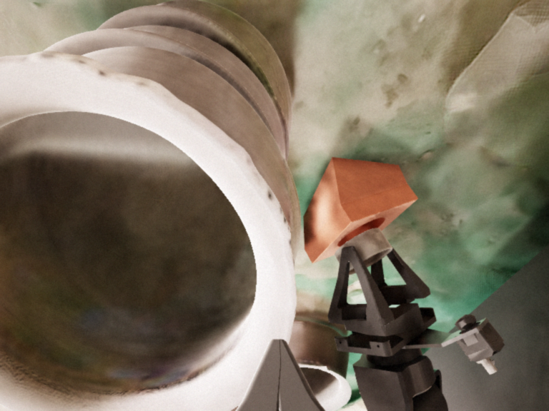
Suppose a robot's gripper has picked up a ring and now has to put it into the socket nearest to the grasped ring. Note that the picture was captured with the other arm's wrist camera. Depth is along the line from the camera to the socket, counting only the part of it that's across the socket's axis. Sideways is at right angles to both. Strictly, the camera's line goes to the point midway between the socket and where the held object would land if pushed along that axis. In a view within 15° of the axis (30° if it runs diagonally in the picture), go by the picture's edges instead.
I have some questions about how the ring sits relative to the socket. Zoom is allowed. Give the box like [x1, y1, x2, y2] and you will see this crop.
[300, 180, 410, 290]
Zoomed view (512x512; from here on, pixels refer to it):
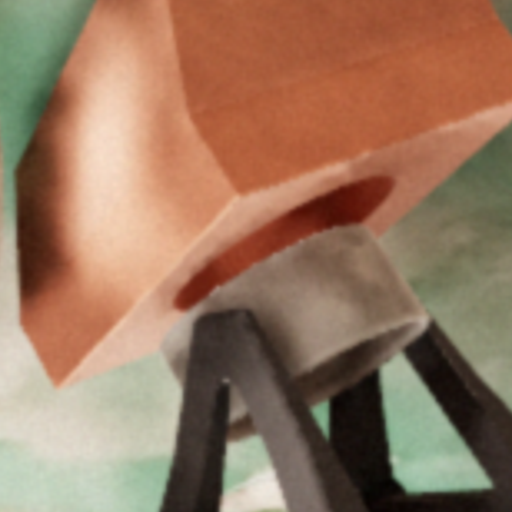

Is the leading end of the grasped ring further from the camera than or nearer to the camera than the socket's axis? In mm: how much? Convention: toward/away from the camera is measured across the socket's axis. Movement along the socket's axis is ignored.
Can't tell exactly from this view: somewhere between 24.0 mm nearer and 7.0 mm nearer. I'd look again from closer, or from another side.

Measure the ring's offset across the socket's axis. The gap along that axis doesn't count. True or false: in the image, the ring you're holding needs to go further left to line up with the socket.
False
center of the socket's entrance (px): (283, 245)
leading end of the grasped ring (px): (262, 290)
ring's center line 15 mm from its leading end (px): (297, 343)
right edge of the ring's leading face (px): (368, 227)
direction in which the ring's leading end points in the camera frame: [-0.44, -0.80, 0.40]
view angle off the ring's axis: 78°
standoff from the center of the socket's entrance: 8.8 mm
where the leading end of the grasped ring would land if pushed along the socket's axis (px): (243, 258)
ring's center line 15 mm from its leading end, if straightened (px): (296, 344)
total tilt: 1°
